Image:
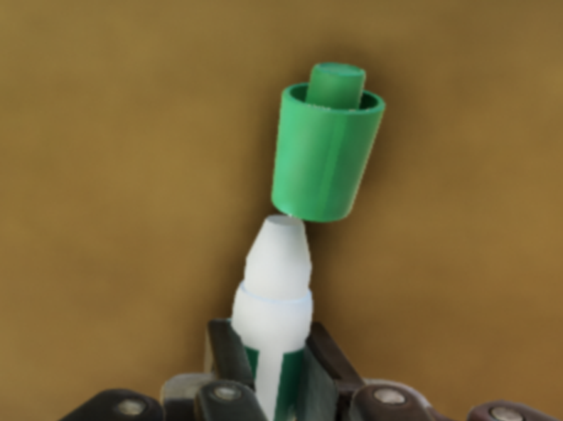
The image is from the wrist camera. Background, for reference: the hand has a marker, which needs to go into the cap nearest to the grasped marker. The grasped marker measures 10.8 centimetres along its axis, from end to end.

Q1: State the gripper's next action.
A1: Swing the marker's rear end 3.1° left and 8.6° to the far side, pivoting on its leading end. Shift the marker 5 mm right and 4 mm to the near side. Then push it straight in.
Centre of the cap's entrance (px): (310, 204)
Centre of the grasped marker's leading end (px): (284, 220)
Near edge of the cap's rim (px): (308, 219)
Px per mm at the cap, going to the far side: 1.9
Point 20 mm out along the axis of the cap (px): (293, 285)

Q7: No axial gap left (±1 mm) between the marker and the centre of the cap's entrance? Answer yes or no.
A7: No
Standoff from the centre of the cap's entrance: 6 mm
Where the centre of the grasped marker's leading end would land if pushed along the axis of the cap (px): (289, 194)
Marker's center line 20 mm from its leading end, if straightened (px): (269, 296)
